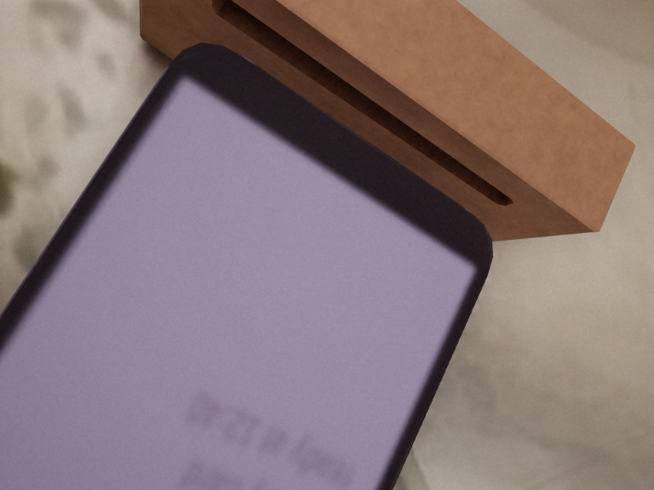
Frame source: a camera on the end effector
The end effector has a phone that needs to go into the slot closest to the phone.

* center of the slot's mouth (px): [370, 111]
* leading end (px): [360, 142]
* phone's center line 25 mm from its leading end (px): [301, 250]
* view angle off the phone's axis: 65°
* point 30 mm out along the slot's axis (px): [303, 232]
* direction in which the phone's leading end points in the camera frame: [0.46, -0.86, 0.23]
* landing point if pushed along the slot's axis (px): [381, 104]
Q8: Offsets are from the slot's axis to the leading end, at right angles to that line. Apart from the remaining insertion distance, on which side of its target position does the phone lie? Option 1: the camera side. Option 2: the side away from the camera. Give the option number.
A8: 1
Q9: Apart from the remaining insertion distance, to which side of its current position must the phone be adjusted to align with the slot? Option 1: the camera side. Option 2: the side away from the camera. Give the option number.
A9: 2
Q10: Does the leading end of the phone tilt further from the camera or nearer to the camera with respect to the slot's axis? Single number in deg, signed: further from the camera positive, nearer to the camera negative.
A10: 2
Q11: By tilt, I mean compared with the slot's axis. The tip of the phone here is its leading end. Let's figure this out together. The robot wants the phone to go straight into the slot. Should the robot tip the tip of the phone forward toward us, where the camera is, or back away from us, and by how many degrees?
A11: Forward toward us, 2 degrees.
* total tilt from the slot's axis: 2°
